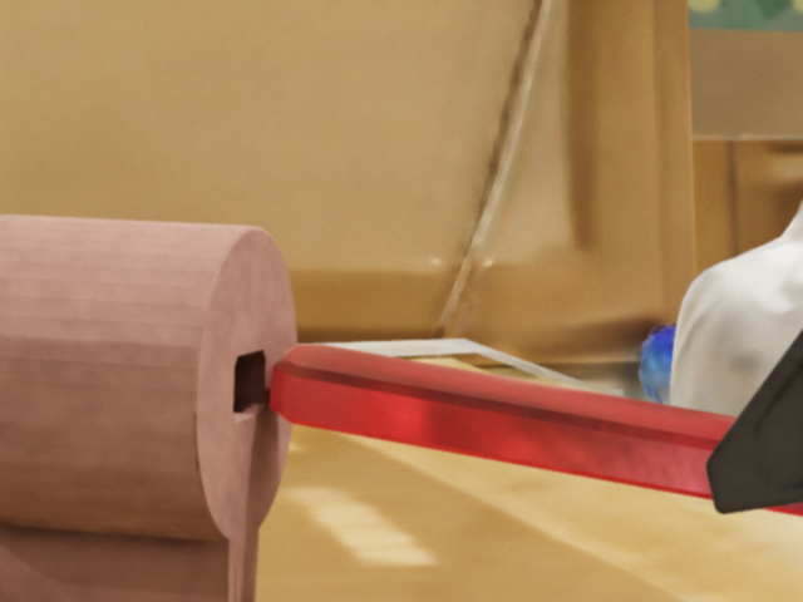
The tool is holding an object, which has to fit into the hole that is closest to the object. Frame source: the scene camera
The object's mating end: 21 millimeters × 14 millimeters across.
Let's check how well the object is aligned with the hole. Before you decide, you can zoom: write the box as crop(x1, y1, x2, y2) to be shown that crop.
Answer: crop(130, 182, 550, 602)
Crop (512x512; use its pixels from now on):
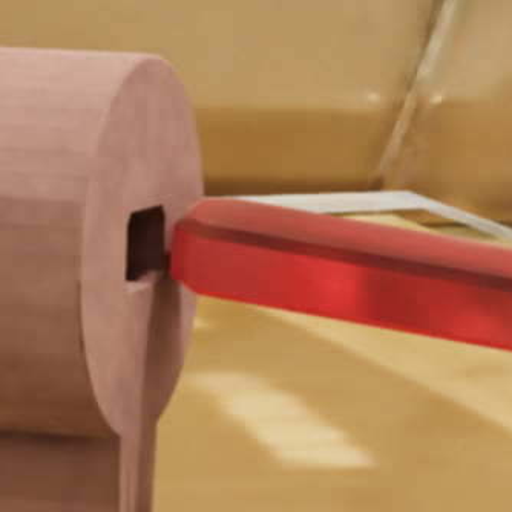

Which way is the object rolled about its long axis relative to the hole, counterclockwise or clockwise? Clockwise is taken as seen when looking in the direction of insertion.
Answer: counterclockwise

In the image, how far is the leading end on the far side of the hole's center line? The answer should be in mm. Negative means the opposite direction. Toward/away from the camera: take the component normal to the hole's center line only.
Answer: 14.1

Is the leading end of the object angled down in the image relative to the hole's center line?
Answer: no

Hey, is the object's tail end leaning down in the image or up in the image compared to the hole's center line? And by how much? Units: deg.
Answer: down, 6°

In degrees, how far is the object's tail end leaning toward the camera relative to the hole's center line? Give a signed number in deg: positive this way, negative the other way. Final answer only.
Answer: -2

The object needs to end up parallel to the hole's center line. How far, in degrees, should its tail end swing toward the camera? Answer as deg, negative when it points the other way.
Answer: 2
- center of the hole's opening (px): (145, 248)
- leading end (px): (181, 239)
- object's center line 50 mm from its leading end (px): (439, 286)
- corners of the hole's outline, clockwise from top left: (127, 213), (165, 203), (163, 281), (125, 294)
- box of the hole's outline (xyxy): [125, 203, 165, 294]
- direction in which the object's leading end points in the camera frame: [-0.96, -0.17, 0.24]
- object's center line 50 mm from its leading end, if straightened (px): (440, 255)
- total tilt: 7°
